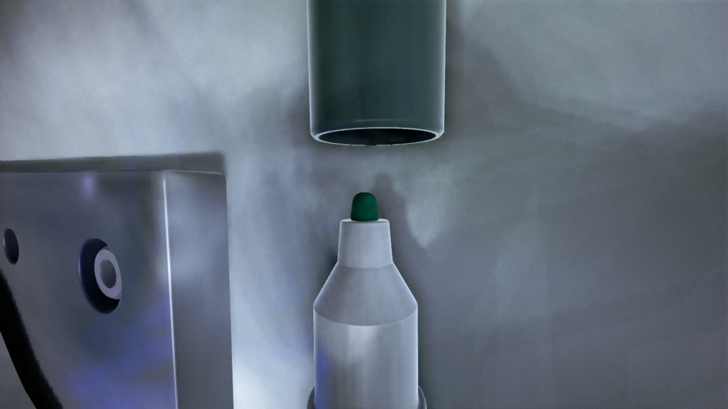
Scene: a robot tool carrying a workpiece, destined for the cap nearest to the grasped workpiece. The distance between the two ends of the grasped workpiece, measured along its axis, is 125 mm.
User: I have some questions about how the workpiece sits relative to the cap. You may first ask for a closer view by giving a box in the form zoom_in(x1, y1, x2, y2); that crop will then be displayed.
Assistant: zoom_in(180, 50, 490, 360)
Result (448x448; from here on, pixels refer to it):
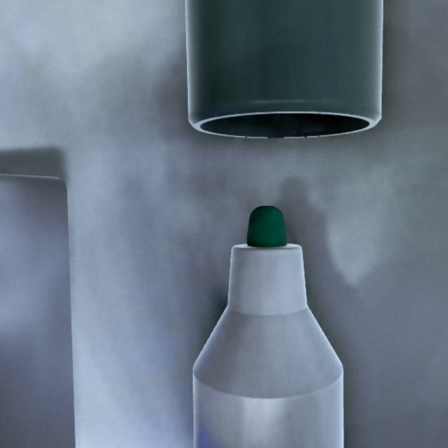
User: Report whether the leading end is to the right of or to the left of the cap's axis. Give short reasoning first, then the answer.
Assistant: Leading end at (266,205), cap at (283,127)
Gap along the axis ≈ 7.3 mm
Pushed straight in, it lands at (265,132)
Its miss has a component of 18.2 px to the left
Scale that way ≈ 10.53 px/mm
Offset = 18.2 / 10.53 = 1.7 mm
=> Left
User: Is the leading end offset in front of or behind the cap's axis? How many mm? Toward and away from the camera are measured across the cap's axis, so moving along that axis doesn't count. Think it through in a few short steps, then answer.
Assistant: Leading end at (266,205), cap at (283,127)
Gap along the axis ≈ 7.3 mm
Pushed straight in, it lands at (265,132)
Its miss has a component of 4.2 px away from the viewer
Scale that way ≈ 1.44 px/mm
Offset = 4.2 / 1.44 = 2.9 mm
=> 2.9 mm behind
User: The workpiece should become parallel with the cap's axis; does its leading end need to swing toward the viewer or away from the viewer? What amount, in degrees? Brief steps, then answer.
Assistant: Leading end at (266,205)
20 mm back along its center line: (267,402)
If it were straight, that would be at (268,395)
The difference has a component of 7.6 px toward the viewer
At about 5.2 px/mm, that's 7.6 / 5.2 = 1.5 mm
Its back end leans asin(1.5 / 20) = 4° that way, so its leading end points away from the viewer
=> 4° toward
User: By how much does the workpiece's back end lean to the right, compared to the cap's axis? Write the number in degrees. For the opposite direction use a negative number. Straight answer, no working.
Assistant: 0
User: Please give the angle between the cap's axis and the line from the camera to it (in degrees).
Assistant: 82
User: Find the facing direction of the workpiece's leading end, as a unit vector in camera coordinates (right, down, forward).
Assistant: [-0.01, -1.00, -0.02]
